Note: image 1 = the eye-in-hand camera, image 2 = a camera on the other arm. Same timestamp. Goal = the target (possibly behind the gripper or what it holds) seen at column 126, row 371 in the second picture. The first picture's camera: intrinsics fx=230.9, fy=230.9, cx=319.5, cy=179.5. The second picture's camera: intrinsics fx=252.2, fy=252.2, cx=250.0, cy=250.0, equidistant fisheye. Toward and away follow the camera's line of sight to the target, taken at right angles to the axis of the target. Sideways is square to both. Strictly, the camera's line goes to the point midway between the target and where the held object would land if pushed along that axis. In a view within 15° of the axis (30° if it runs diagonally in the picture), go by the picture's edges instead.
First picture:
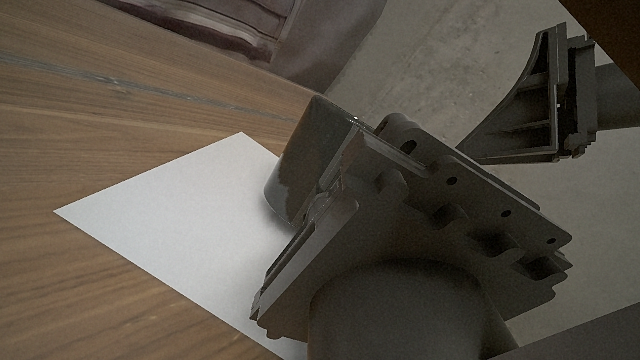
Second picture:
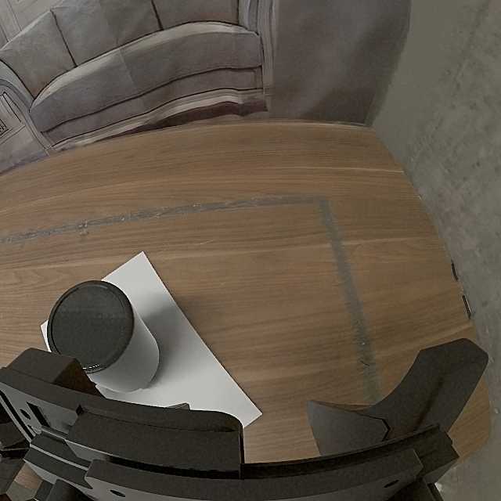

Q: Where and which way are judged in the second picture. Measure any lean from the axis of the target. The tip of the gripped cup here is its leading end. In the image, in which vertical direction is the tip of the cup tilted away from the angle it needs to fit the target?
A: Down
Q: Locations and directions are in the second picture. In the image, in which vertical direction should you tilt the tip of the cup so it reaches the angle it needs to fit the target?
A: Up
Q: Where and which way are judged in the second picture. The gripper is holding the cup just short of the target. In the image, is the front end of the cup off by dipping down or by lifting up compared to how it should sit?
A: down
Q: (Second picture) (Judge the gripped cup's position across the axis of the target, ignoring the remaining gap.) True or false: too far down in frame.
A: False
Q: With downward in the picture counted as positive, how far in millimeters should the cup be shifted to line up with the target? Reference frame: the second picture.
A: +18.3 mm
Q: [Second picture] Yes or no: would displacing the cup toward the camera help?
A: No
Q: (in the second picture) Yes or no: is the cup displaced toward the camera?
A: Yes
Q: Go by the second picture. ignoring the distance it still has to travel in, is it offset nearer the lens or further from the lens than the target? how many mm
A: nearer the lens, 3.3 mm
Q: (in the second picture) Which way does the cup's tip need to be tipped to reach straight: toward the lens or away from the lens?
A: Toward the lens, by 4°.
